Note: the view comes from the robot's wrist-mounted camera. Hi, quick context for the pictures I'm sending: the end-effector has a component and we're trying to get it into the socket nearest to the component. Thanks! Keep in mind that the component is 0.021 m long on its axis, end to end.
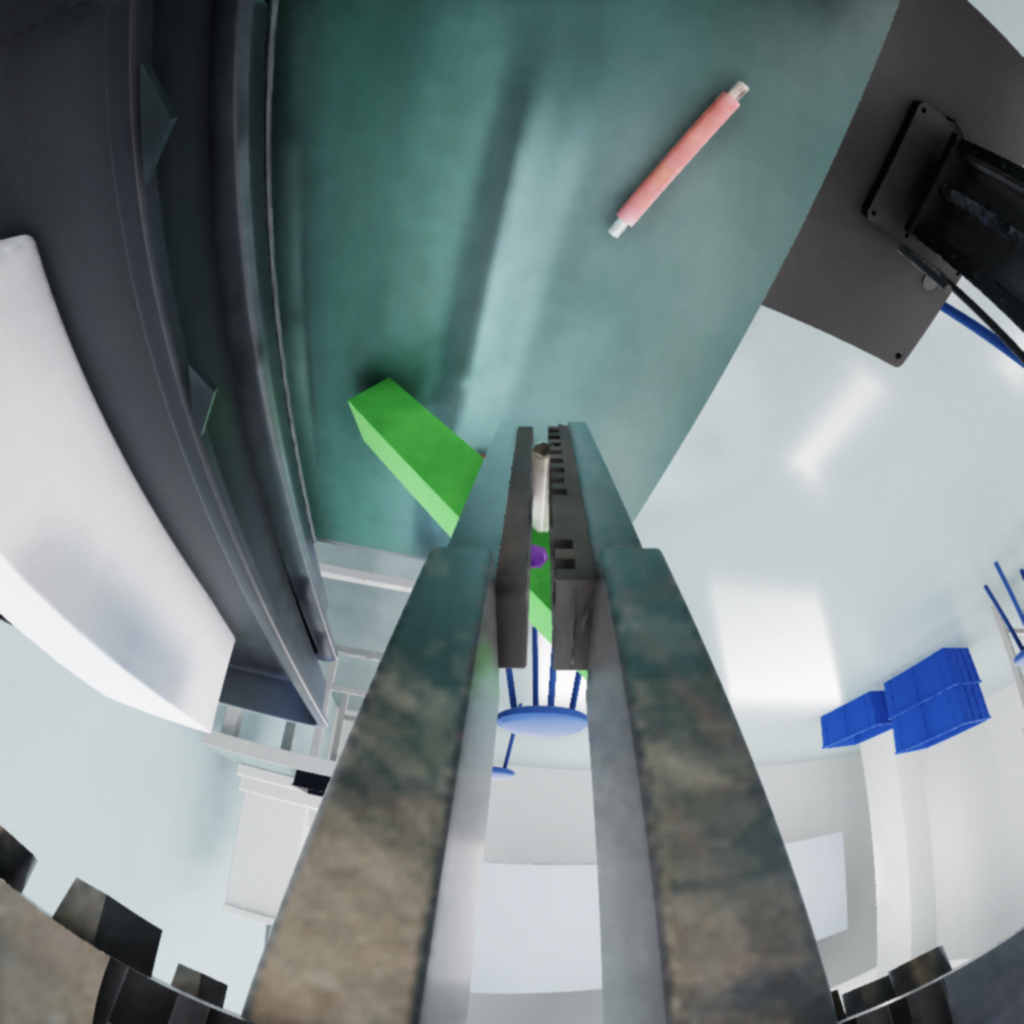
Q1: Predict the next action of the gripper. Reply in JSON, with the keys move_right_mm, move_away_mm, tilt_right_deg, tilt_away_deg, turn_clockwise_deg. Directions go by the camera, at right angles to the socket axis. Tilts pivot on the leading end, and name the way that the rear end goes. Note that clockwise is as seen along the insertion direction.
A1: {"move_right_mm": -2.4, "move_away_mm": -3.5, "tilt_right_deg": -4, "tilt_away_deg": 1, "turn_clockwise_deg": 0}
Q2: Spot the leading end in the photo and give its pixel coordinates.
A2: (542, 524)
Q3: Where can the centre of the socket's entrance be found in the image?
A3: (533, 556)
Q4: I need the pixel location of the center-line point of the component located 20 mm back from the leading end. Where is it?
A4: (543, 453)
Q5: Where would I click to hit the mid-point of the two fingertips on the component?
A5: (542, 453)
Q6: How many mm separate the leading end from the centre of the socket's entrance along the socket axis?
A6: 5.9 mm
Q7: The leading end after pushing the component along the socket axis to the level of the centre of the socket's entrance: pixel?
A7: (543, 541)
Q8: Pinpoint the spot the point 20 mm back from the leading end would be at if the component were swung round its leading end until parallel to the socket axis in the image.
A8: (535, 452)
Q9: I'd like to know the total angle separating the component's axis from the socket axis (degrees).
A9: 3.8 degrees
